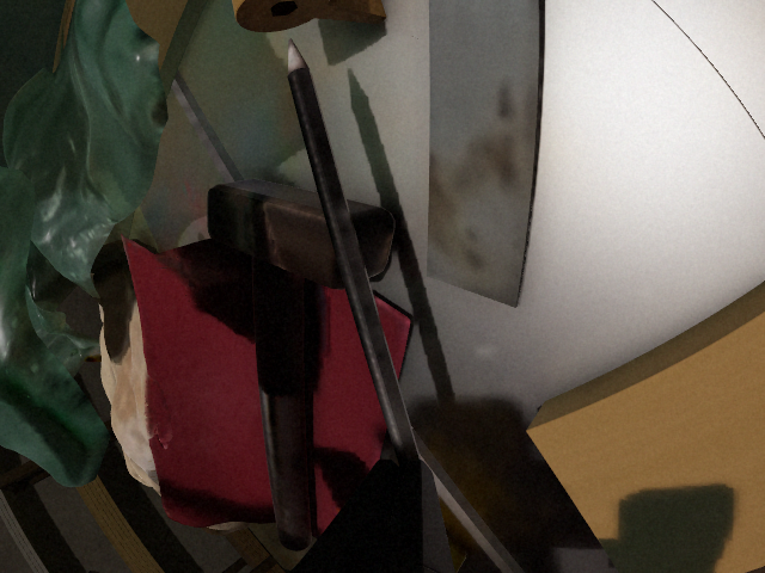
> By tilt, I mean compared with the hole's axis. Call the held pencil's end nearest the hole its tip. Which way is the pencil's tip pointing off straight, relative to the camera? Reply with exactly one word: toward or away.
away
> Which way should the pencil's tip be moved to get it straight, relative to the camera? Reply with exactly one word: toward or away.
toward
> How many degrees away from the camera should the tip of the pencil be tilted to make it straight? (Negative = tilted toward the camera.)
-4°
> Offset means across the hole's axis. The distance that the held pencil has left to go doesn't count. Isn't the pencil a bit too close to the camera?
No
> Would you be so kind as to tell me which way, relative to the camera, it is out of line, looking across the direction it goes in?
Away from the camera
